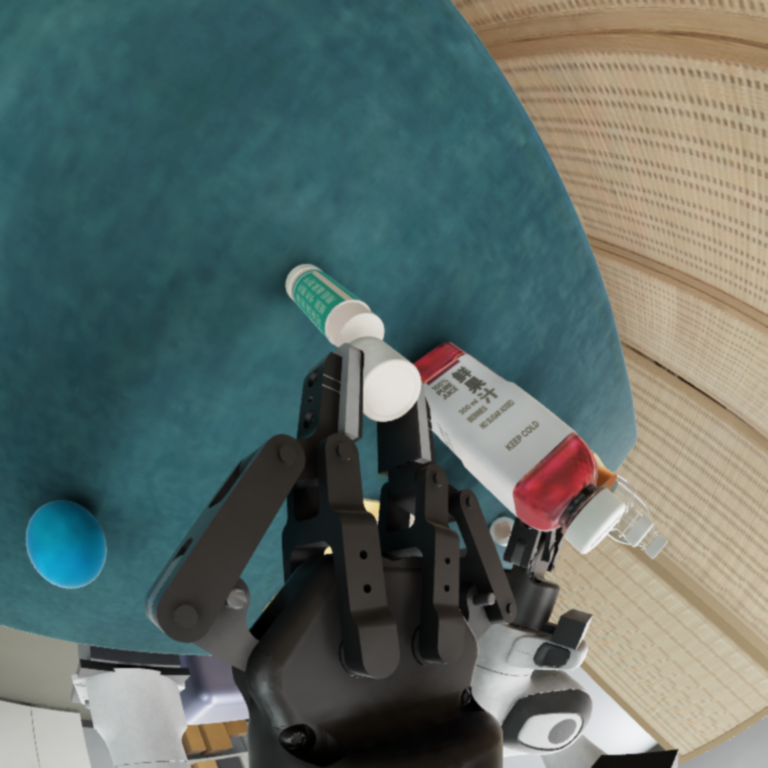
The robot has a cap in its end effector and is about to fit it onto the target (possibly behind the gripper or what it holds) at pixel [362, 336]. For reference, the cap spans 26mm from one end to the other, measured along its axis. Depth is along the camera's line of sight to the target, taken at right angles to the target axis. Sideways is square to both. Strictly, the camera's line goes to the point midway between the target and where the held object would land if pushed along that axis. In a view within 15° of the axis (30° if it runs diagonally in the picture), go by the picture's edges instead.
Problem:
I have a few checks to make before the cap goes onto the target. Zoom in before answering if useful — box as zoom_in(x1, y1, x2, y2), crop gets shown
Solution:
zoom_in(260, 260, 430, 430)
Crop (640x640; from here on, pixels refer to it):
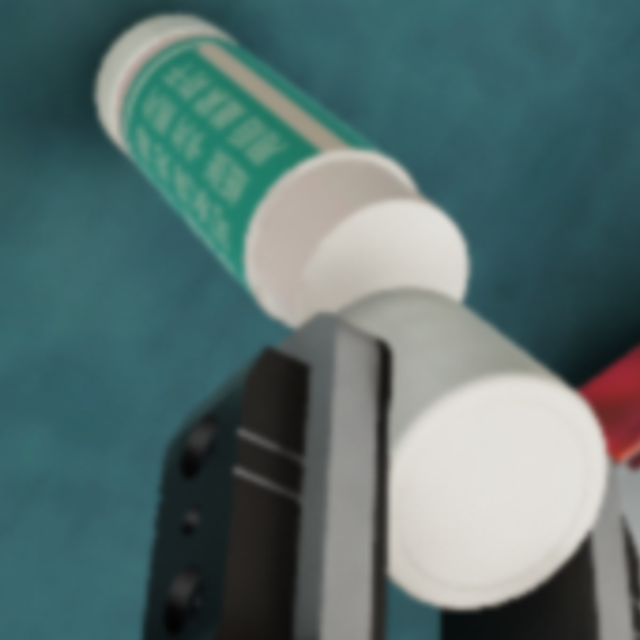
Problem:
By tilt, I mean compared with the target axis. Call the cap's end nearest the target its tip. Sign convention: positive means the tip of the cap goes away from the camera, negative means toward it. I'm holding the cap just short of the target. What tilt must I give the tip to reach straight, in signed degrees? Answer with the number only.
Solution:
-7
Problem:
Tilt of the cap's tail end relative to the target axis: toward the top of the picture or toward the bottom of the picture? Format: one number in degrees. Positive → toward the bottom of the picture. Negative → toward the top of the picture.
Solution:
-1
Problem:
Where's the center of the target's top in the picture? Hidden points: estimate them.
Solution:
(386, 288)
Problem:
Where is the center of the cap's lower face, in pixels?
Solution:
(393, 394)
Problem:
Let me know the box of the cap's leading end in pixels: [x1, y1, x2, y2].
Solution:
[284, 287, 496, 497]
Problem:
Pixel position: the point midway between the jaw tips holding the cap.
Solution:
(418, 476)
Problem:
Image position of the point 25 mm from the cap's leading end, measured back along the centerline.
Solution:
(491, 493)
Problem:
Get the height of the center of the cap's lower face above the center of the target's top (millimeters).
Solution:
12.4 mm
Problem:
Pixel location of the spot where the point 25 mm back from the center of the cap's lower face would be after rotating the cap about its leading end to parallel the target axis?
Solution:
(507, 513)
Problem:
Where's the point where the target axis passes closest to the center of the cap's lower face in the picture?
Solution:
(435, 333)
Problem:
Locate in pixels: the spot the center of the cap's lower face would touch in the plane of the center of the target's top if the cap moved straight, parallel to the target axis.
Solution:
(346, 346)
